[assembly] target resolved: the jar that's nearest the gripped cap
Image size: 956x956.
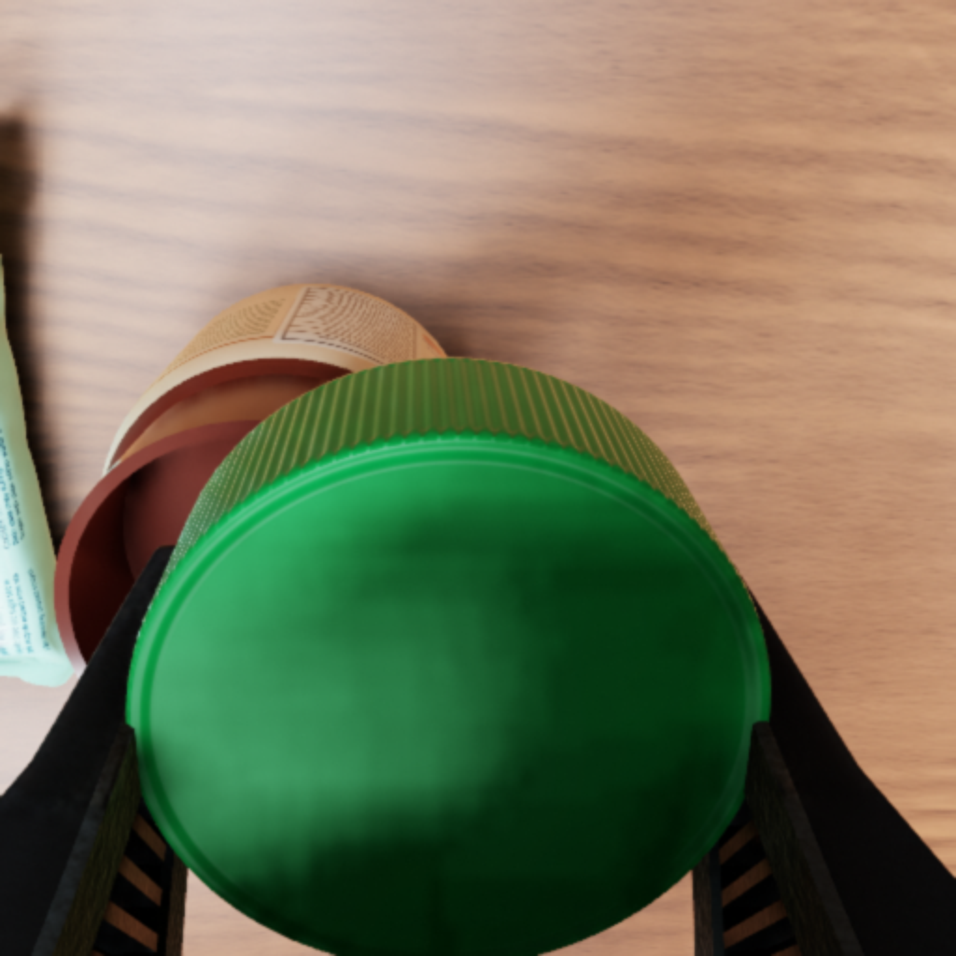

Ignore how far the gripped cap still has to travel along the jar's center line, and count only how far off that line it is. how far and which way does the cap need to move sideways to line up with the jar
23.5 mm left
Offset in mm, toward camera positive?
10.9 mm
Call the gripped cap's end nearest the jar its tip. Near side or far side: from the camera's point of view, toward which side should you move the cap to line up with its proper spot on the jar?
Far side
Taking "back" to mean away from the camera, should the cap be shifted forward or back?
back
